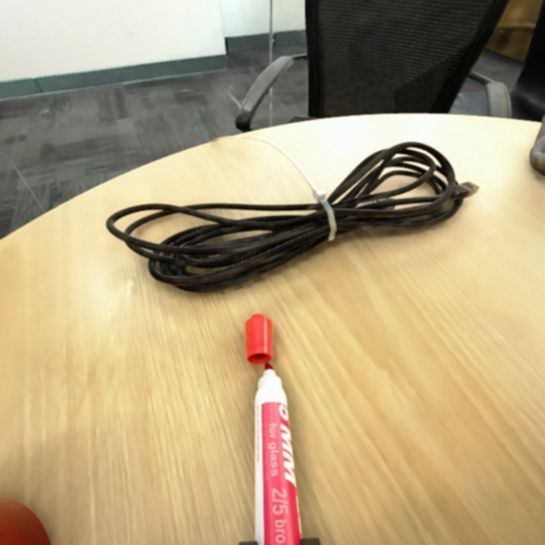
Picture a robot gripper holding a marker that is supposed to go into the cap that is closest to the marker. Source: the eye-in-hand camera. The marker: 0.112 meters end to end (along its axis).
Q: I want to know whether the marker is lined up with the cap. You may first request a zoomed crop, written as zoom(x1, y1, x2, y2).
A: zoom(210, 330, 310, 430)
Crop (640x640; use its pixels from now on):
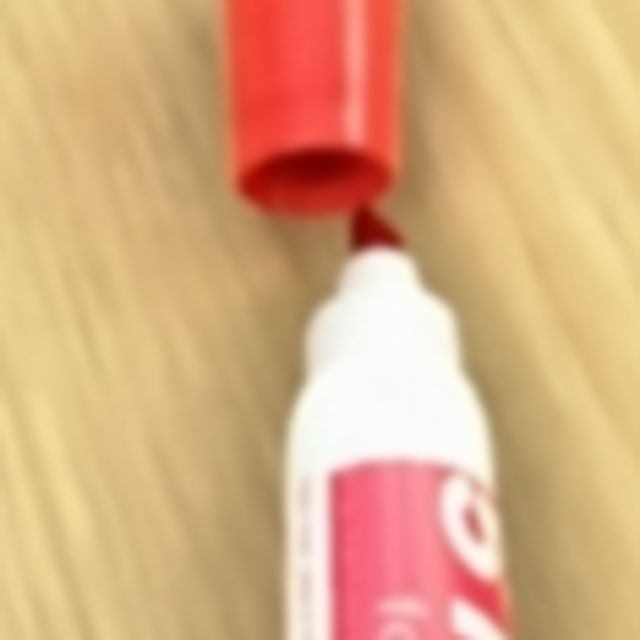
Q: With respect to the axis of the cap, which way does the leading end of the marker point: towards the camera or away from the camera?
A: Away
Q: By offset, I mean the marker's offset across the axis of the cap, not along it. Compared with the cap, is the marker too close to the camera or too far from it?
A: Too far
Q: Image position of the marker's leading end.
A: (368, 214)
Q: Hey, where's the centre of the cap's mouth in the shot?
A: (314, 181)
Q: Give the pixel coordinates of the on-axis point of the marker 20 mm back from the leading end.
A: (377, 401)
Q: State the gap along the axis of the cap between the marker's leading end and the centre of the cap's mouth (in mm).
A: 1.9
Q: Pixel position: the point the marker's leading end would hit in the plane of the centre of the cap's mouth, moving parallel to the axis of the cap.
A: (367, 195)
